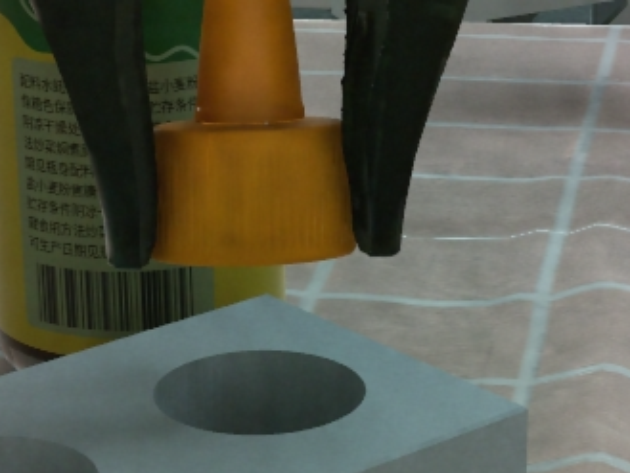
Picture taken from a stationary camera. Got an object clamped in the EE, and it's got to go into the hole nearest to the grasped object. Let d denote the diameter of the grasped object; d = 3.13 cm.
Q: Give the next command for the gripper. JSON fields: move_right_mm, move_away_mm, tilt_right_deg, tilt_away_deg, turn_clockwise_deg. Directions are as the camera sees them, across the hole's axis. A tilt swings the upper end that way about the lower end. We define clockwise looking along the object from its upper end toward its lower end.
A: {"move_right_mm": 0.6, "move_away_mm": -0.5, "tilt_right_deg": 0, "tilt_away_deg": -14, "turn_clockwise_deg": 0}

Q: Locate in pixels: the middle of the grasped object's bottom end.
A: [252, 253]

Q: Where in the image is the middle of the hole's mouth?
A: [259, 391]

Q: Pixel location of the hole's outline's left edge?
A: [152, 393]

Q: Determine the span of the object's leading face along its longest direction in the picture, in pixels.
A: 208 px

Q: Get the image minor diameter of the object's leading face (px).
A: 25 px

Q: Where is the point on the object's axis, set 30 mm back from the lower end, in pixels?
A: [246, 53]

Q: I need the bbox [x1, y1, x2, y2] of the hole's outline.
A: [153, 350, 365, 435]

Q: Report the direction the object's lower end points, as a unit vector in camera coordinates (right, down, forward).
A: [0.03, 0.99, 0.16]

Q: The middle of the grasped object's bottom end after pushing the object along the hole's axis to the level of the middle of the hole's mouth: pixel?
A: [255, 389]

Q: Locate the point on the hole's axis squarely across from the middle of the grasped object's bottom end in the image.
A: [256, 254]
